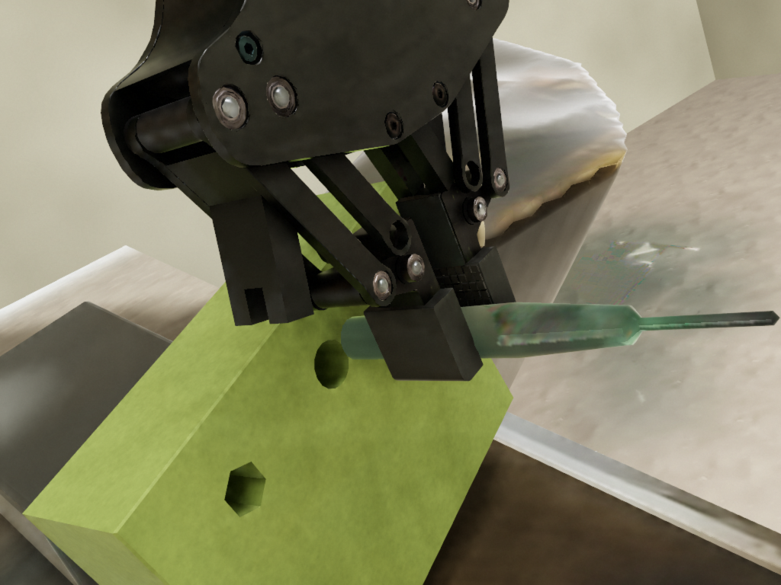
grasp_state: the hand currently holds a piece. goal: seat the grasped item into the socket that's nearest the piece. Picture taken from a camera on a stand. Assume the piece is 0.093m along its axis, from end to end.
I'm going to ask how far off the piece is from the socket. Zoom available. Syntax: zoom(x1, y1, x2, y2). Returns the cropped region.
zoom(240, 230, 420, 410)
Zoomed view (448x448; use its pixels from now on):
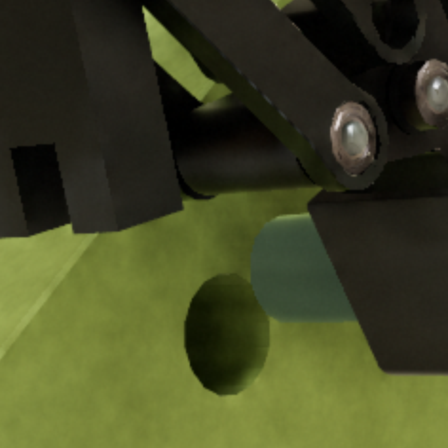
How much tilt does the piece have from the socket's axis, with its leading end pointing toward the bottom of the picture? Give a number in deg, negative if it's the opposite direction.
0
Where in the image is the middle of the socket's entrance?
(228, 334)
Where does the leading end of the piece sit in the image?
(278, 269)
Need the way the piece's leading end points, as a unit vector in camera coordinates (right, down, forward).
[-0.76, 0.07, 0.64]
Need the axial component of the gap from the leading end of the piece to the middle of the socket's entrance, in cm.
0.6 cm
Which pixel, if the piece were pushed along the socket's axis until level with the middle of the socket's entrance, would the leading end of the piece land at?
(229, 271)
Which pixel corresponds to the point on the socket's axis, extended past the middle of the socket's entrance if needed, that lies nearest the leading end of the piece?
(277, 333)
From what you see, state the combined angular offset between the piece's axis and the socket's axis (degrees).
0°
